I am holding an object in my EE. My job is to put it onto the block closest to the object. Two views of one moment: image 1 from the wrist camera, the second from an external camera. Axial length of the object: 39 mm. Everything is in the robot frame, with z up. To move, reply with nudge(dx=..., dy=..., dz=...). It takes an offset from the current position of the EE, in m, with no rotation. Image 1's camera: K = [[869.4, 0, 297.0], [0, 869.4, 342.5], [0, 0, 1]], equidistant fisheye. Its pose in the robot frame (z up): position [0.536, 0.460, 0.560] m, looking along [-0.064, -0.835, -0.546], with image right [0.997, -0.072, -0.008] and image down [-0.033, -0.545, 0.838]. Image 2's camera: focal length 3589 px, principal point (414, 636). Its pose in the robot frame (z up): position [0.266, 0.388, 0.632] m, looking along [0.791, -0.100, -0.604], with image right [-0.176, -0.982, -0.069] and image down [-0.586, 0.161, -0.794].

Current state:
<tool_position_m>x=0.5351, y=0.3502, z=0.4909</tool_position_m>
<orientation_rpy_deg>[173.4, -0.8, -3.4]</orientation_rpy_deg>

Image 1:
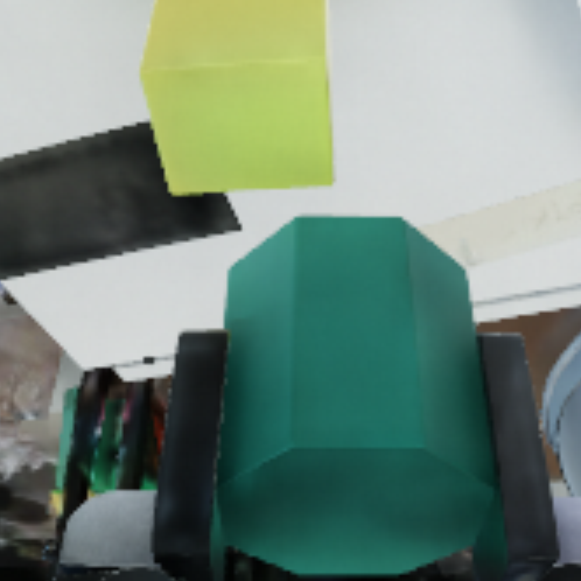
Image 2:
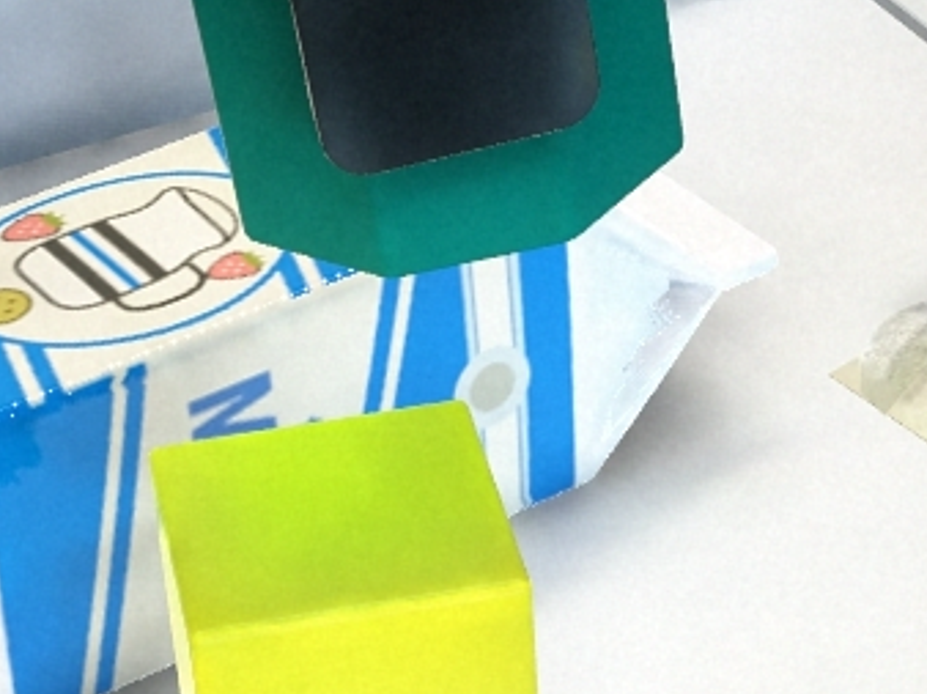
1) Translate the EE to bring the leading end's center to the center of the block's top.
nudge(dx=-0.0164, dy=0.0153, dz=-0.0238)
